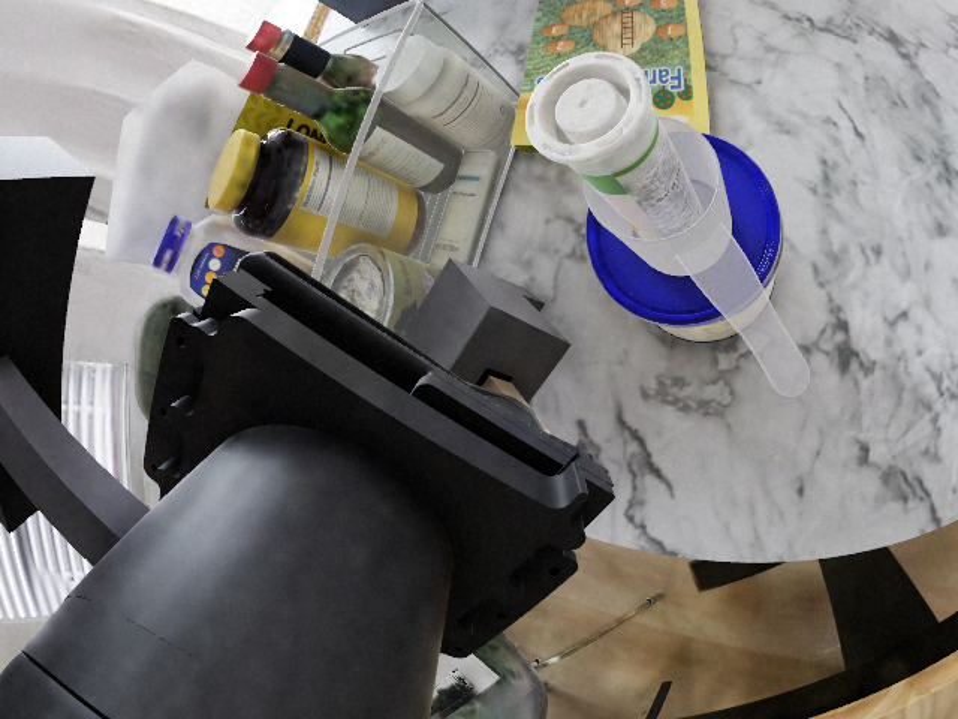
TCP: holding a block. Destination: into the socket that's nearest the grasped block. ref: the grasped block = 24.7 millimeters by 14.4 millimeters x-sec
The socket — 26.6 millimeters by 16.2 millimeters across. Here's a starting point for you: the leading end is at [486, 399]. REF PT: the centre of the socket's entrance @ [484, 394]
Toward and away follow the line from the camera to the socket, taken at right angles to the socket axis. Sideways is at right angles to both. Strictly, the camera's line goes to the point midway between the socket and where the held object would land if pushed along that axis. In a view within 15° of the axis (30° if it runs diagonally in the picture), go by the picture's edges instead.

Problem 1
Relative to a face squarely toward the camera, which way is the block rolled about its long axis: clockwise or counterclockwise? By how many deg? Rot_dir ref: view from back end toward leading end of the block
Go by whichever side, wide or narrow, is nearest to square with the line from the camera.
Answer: 29.6° counterclockwise
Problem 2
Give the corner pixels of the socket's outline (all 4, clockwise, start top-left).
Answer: [486, 367], [513, 377], [483, 419], [456, 412]
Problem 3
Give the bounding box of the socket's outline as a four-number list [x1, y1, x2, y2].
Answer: [456, 367, 513, 419]
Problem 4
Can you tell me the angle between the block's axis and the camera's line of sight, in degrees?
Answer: 48.3
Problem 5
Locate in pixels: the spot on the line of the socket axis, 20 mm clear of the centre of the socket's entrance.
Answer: [501, 423]
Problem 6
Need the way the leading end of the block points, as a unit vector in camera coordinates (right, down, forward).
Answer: [-0.40, -0.55, 0.73]
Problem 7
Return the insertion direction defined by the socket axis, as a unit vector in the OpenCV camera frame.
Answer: [-0.35, -0.54, 0.76]
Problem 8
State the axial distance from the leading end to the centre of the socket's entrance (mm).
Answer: 1
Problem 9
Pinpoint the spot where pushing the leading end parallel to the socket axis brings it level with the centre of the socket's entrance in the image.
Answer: [484, 397]
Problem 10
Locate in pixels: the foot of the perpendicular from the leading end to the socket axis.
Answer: [485, 396]
